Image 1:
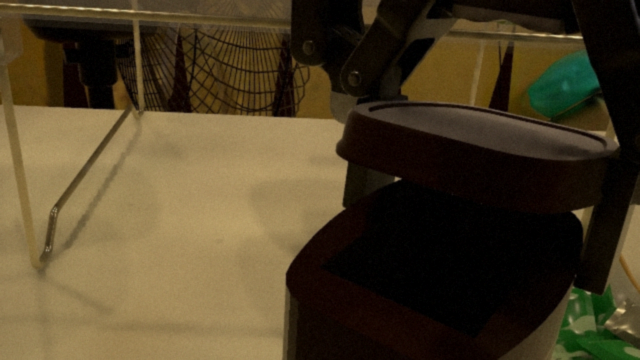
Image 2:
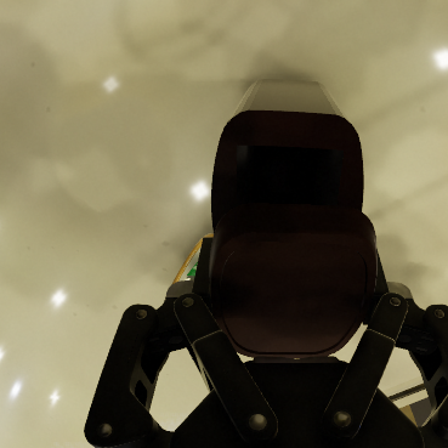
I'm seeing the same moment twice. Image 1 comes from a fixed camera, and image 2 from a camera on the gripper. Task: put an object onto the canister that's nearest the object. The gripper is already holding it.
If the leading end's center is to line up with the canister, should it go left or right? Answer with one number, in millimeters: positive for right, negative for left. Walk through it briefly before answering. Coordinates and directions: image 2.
Leading end at (290, 287), canister at (286, 216)
Gap along the axis ≈ 13.1 mm
Pushed straight on, it lands at (290, 270)
Its miss has a component of 3.2 px right
Scale that way ≈ 2.21 px/mm
Offset = 3.2 / 2.21 = 1.4 mm
Answer: -1.4
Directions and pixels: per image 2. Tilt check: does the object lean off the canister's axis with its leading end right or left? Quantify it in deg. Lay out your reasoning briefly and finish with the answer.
Leading end at (290, 287)
10 mm back along its center line: (291, 306)
If it were straight, that would be at (290, 302)
The difference has a component of 0.4 px right
At about 2.33 px/mm, that's 0.4 / 2.33 = 0.2 mm
Its back end leans asin(0.2 / 10) = 1° that way, so its leading end points left
Answer: left, 1°
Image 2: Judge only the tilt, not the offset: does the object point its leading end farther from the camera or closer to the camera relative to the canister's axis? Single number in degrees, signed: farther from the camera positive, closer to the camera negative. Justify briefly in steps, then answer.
If it were straight, the object would be seen about 40° from end-on
It's seen about 53° from end-on
Its back end leans 53 - 40 = 13° farther from the camera, so its leading end points closer to the camera
Answer: -13
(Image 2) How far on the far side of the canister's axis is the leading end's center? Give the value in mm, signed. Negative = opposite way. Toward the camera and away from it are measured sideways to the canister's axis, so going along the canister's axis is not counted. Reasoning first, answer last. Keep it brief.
Image 2: leading end at (290, 287), canister at (286, 216)
Image 1: leading end at (484, 165), canister at (447, 245)
Let g be the gap along the axis, d the offset away from image 2's camera, and s the offset to the right in image 2
s ≈ 1.5 mm
In image 2 it looks 31.5 mm out along the axis: 0.48 g + 0.88 d - 0.01 s = 31.5
In image 1 it looks 25.7 mm out along the axis: 0.86 g + 0.5 d + 0.14 s = 25.7
Solving: g = 12.9 mm, d = 28.8 mm
Answer: 28.8
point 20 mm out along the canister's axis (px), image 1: (459, 180)
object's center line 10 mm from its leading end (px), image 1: (492, 132)
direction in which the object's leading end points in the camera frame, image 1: [-0.17, 0.95, 0.25]
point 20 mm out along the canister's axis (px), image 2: (286, 241)
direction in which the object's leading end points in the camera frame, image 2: [-0.03, -0.81, 0.59]
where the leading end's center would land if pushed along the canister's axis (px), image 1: (476, 203)
